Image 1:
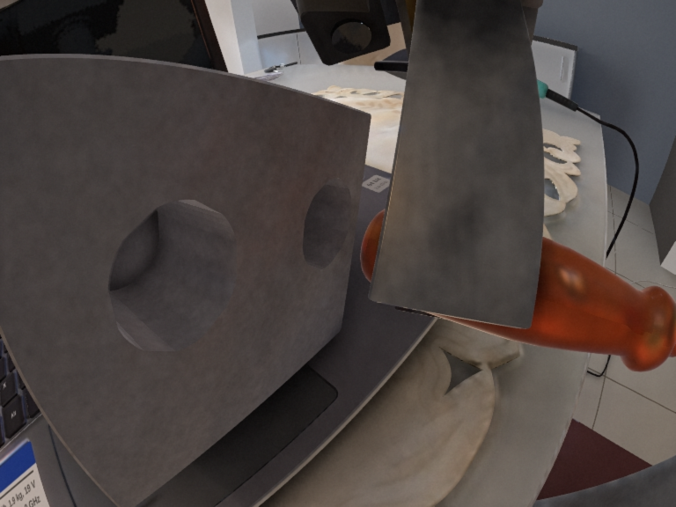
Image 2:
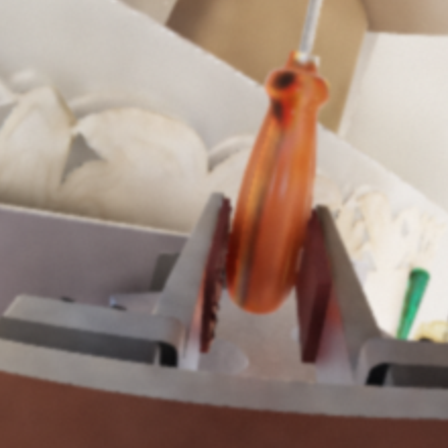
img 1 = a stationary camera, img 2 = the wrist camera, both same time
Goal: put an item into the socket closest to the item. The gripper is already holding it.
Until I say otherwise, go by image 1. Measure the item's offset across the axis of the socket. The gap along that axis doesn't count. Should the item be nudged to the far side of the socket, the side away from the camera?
Yes
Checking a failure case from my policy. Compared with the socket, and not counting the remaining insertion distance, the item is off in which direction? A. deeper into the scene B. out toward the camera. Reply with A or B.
B
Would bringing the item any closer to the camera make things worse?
Yes
